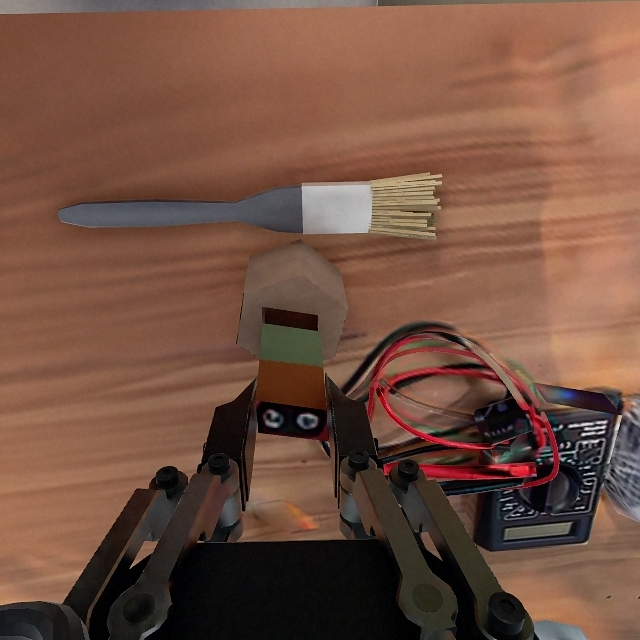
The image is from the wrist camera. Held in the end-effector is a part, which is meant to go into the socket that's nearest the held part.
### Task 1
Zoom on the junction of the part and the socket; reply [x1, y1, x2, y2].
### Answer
[220, 260, 410, 450]
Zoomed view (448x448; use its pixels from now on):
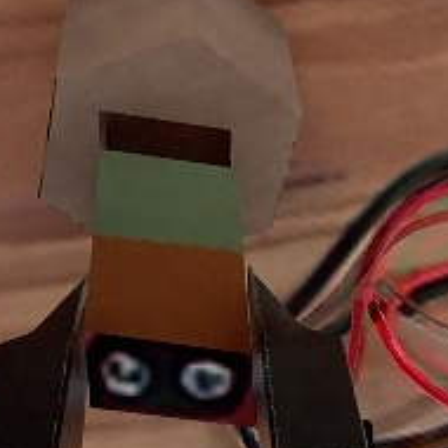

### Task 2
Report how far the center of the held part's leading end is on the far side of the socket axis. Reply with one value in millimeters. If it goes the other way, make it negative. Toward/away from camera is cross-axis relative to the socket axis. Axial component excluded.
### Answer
0

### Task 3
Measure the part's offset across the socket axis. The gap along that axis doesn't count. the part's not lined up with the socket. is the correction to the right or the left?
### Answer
to the left

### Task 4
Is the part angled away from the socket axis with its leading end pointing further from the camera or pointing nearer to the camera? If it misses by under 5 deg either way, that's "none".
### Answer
none

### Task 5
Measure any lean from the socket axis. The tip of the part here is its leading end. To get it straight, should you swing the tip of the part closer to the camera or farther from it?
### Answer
farther

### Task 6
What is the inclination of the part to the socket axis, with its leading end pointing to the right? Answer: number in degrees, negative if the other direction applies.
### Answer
1
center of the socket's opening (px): [168, 157]
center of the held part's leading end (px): [173, 193]
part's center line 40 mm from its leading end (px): [172, 345]
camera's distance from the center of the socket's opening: 22.8 cm
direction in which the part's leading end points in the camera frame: [-0.04, -0.57, 0.82]
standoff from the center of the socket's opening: 13 mm
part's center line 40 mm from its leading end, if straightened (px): [175, 334]
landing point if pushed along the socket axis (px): [172, 157]
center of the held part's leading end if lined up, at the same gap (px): [168, 193]
